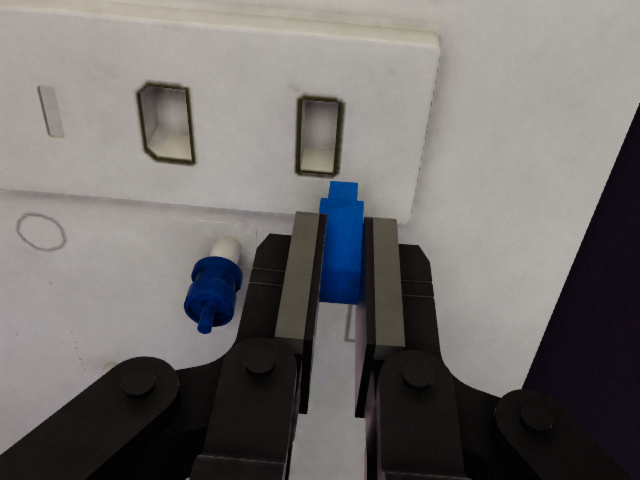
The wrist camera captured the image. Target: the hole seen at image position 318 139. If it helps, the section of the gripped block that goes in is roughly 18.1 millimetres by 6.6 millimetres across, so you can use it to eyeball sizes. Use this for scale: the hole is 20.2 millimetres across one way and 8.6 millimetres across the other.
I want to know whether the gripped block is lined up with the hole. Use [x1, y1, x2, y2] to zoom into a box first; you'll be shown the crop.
[130, 50, 430, 350]
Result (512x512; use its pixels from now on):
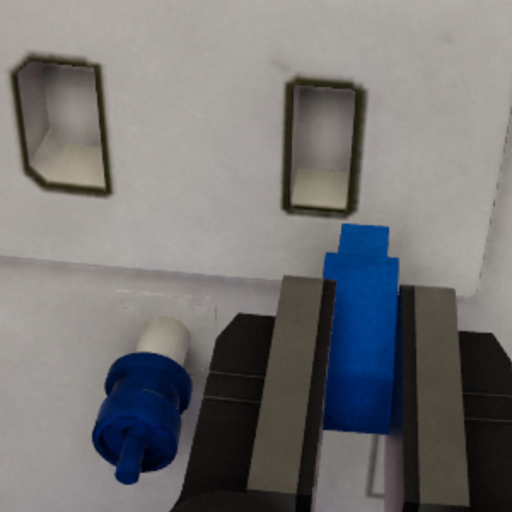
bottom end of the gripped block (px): [363, 276]
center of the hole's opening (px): [321, 152]
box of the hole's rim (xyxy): [289, 85, 356, 213]
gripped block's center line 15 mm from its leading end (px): [358, 347]
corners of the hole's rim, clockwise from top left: [293, 85], [356, 90], [347, 213], [289, 208]
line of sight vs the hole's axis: 31.9°
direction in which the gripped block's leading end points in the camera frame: [0.07, -0.64, 0.76]
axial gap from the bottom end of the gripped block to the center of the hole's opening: 12.8 mm
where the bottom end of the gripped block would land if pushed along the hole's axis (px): [367, 223]

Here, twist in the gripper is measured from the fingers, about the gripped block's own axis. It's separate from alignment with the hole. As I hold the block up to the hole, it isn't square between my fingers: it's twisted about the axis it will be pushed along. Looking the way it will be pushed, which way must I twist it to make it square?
Clockwise

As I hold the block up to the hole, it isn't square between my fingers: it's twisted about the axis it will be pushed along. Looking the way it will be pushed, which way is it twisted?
Counterclockwise

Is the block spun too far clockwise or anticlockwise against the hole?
anticlockwise

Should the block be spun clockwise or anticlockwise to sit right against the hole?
clockwise

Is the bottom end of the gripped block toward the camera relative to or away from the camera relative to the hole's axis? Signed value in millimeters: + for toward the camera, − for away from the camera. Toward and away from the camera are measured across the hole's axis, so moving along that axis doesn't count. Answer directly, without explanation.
-11.4
